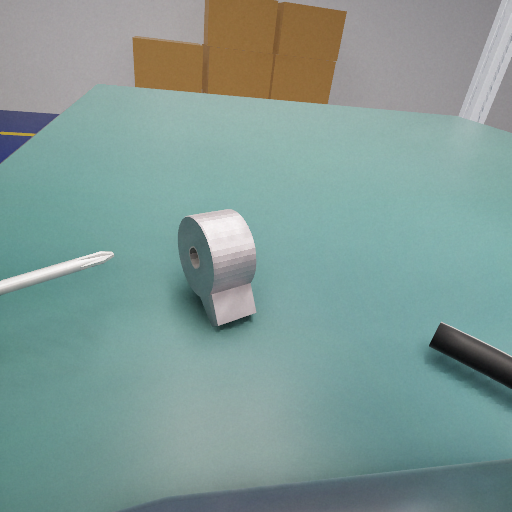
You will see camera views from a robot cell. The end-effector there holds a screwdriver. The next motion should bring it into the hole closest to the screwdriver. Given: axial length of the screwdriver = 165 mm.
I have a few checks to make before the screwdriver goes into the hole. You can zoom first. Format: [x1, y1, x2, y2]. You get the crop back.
[0, 70, 240, 310]
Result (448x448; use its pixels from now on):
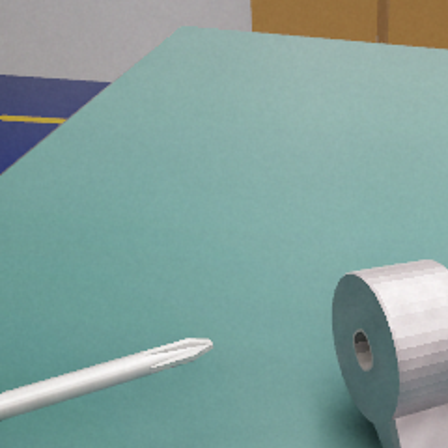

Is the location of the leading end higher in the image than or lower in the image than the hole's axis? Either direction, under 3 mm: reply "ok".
higher

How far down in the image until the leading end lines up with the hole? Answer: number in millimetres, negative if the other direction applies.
7.4

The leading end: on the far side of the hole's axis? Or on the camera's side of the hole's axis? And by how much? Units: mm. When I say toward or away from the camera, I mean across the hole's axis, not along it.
camera's side, 6.3 mm

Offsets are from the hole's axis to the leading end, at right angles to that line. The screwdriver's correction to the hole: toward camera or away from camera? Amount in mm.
Away from camera, 6.3 mm.

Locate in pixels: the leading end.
[211, 343]

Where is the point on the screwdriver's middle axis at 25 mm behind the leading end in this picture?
[56, 390]

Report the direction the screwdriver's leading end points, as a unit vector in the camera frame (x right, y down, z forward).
[0.83, -0.31, 0.46]

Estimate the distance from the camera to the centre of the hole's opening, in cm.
14.6 cm

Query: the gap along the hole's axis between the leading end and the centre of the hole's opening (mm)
30.4 mm

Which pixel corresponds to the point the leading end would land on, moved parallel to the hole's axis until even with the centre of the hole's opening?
[366, 313]

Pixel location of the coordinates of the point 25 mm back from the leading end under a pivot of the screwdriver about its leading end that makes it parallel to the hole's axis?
[51, 375]
